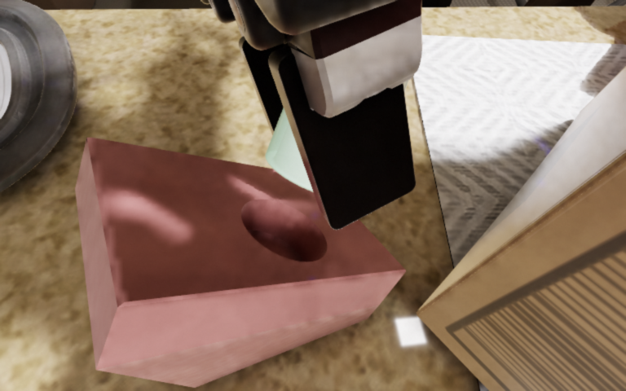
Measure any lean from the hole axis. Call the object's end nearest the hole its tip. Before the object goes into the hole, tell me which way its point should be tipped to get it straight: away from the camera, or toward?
Away
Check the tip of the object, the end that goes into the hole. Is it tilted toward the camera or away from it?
Toward the camera
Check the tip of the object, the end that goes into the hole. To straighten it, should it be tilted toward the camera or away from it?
Away from it
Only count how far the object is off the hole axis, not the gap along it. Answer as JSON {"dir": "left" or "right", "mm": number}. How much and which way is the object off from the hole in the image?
{"dir": "left", "mm": 1.5}
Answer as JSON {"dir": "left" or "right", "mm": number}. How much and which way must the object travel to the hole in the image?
{"dir": "right", "mm": 1.5}
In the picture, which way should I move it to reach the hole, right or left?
right
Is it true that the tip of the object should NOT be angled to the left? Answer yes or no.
no
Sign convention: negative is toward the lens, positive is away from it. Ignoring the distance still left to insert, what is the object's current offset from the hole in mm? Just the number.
-0.9
